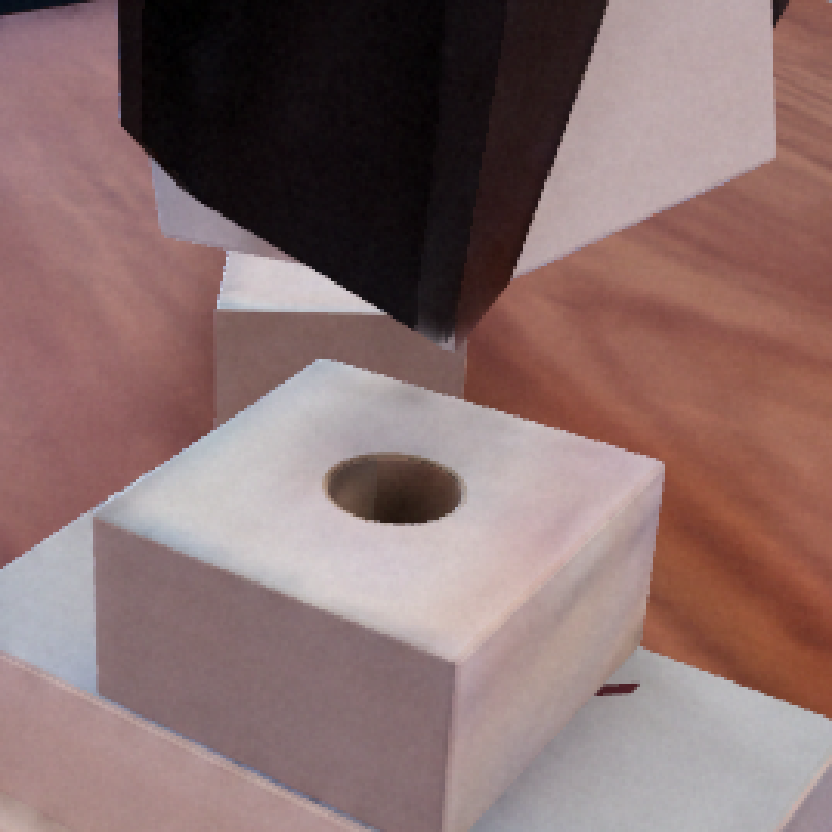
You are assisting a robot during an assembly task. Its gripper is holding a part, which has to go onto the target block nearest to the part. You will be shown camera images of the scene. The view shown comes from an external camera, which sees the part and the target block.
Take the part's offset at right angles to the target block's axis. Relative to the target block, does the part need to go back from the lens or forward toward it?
Forward toward the lens, 9 mm.
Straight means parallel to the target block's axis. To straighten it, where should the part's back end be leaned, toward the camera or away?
It should be leaned toward the camera.
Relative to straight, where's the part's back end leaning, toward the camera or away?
It's leaning away from the camera.
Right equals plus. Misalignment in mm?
4 mm
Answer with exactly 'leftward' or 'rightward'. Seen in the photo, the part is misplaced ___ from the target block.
rightward
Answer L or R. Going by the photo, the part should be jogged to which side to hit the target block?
L
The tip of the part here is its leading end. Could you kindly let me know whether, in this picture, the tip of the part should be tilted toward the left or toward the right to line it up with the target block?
The tip should be tilted toward the left.
